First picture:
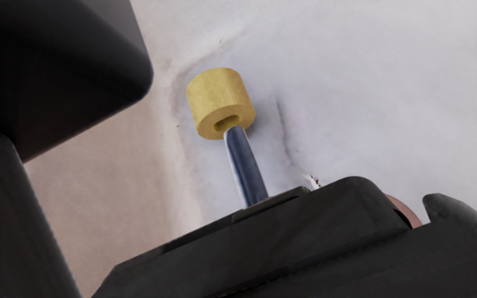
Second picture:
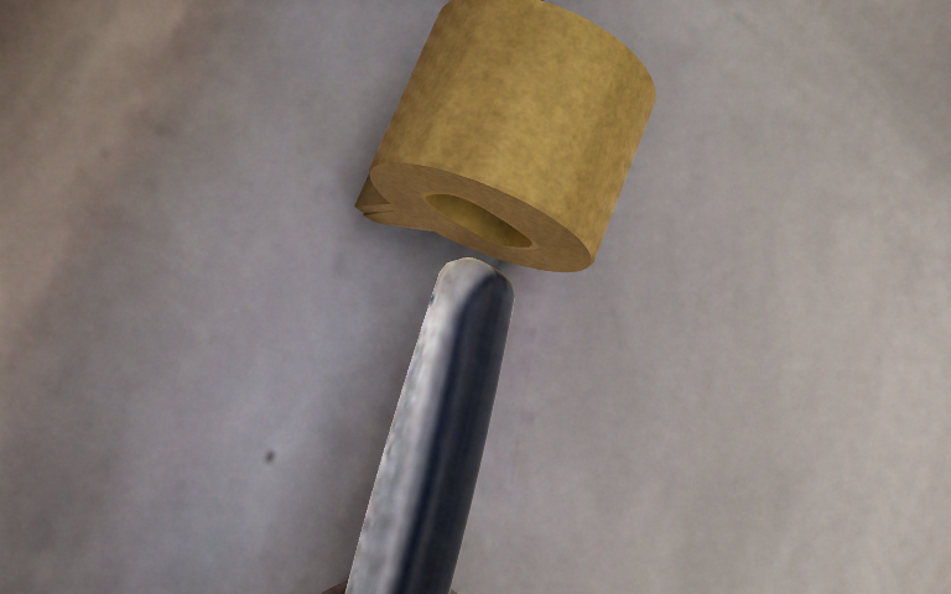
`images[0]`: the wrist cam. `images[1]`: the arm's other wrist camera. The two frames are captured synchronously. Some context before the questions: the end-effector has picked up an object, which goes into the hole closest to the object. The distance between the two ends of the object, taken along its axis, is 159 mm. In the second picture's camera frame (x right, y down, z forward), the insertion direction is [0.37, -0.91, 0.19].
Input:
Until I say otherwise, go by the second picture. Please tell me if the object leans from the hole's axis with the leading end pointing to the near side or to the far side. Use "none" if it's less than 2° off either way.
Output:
Far side

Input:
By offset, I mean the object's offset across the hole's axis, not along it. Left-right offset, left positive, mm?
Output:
-3.1 mm

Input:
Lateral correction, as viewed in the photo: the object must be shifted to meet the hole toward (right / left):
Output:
Left

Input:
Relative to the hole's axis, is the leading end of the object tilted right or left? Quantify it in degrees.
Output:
7° left

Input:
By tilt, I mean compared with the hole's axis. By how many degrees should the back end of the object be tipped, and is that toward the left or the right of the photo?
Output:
7°, toward the left.

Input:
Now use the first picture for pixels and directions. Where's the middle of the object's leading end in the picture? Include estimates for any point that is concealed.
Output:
(232, 129)

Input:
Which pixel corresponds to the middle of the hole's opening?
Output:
(226, 123)

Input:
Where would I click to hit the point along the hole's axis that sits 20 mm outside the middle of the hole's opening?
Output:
(237, 151)

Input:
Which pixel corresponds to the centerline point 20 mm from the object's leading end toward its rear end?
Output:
(241, 155)

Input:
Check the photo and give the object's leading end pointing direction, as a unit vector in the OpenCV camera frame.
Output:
[-0.25, -0.76, 0.59]

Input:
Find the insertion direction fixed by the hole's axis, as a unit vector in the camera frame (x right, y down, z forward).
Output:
[-0.31, -0.85, 0.43]

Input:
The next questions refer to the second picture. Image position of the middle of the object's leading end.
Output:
(482, 265)

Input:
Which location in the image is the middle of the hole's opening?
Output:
(479, 221)

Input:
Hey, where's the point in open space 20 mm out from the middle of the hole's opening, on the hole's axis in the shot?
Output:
(429, 340)

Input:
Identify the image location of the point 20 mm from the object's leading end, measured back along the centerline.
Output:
(449, 389)

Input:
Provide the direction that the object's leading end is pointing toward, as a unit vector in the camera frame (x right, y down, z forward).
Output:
[0.24, -0.91, 0.33]

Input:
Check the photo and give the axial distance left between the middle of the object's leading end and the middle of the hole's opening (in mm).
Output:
6.3

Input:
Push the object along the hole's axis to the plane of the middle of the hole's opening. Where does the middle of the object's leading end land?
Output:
(497, 229)

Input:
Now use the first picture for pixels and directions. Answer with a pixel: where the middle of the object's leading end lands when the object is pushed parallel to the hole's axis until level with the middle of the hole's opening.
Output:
(229, 120)
